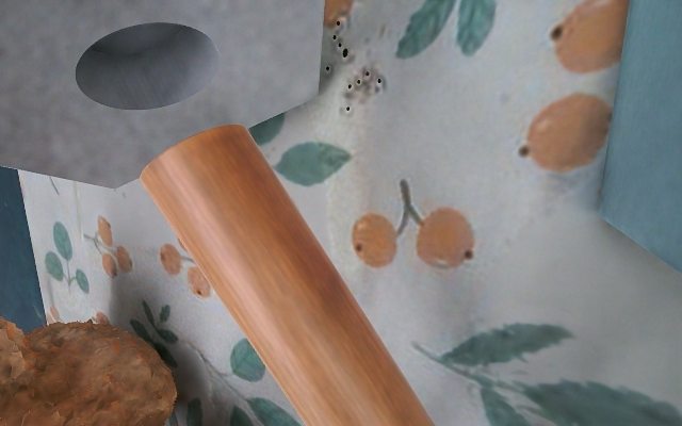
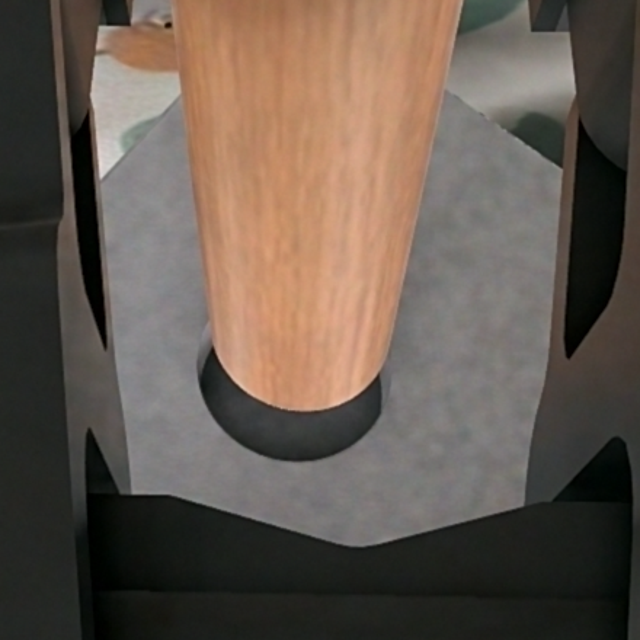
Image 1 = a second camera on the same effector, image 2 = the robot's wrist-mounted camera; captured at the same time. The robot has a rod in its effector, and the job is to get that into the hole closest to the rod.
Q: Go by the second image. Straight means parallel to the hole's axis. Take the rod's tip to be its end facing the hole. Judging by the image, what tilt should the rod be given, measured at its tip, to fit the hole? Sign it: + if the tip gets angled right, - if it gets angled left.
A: -2°

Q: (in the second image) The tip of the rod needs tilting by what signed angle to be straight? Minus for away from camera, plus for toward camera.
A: -7°

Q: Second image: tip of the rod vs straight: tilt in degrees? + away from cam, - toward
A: -7°

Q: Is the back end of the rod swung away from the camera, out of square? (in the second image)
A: Yes
